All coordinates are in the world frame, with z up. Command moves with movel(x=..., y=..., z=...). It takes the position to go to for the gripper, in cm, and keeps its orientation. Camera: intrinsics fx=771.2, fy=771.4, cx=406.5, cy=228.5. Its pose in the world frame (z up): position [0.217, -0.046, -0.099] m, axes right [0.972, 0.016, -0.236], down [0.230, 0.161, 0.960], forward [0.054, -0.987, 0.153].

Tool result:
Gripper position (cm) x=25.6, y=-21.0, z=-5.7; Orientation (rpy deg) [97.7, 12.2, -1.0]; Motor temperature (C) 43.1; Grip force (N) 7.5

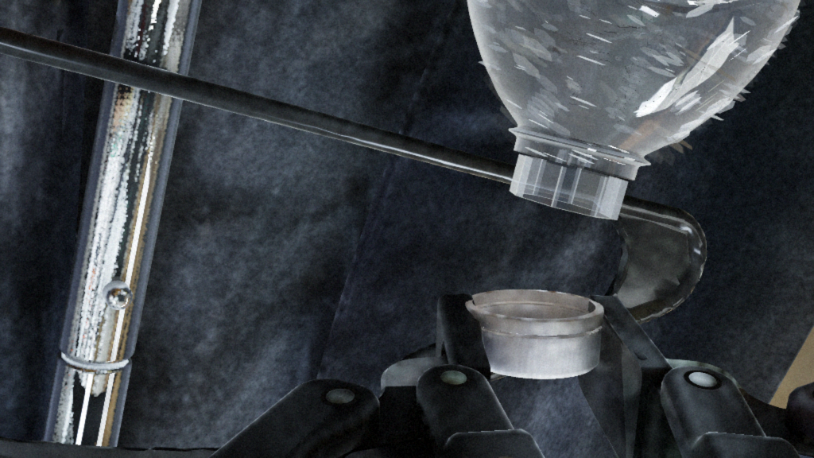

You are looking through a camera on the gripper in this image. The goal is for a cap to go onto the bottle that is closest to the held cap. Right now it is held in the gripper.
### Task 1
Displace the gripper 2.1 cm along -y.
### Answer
movel(x=25.6, y=-23.1, z=-5.7)
